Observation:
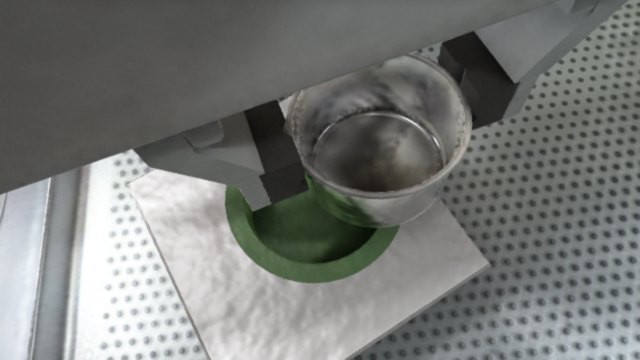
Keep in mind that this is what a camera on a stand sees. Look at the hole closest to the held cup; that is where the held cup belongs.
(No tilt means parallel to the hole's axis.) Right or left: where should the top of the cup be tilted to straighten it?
right
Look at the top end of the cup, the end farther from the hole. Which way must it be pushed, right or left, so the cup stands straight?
Right
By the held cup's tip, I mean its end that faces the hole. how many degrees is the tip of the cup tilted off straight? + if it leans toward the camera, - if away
+5°
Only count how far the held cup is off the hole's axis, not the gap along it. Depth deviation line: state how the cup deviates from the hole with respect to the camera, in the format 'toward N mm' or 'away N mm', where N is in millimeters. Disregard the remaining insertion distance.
away 6.7 mm
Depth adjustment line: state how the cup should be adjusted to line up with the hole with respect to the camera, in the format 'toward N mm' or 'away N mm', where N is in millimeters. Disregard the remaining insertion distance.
toward 6.7 mm
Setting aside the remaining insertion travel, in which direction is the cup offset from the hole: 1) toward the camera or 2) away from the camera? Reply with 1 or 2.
2
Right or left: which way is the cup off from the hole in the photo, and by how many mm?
Right, 16.9 mm
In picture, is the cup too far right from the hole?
Yes
